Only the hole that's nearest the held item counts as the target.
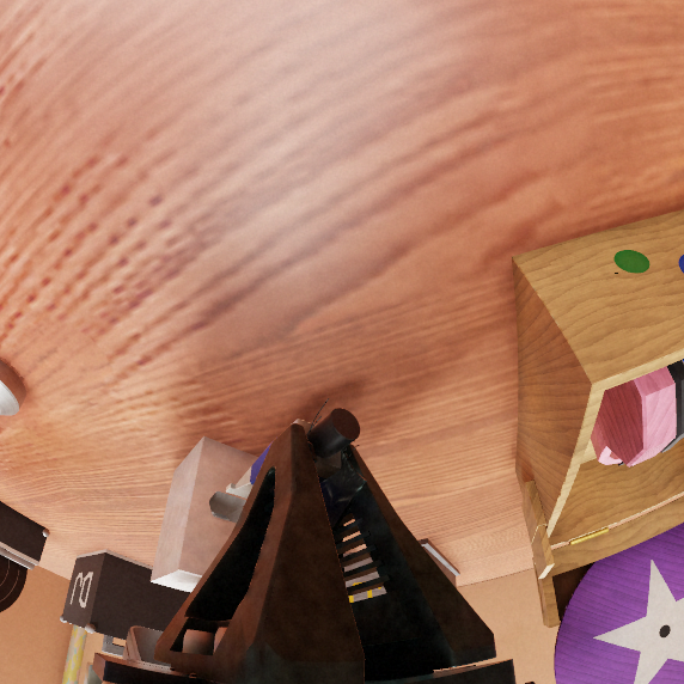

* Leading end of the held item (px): x=250, y=497
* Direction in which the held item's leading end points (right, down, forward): [-0.56, 0.61, 0.56]
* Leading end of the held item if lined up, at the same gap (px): x=254, y=493
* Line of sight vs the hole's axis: 30°
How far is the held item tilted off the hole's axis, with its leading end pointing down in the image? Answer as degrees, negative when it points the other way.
+1
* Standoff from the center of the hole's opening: 22.6 mm
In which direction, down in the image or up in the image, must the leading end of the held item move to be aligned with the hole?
Up
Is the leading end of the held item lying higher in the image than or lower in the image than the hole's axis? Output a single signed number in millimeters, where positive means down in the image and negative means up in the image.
+2.1
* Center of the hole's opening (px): x=232, y=508
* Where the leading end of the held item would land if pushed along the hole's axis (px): x=228, y=511
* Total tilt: 1°
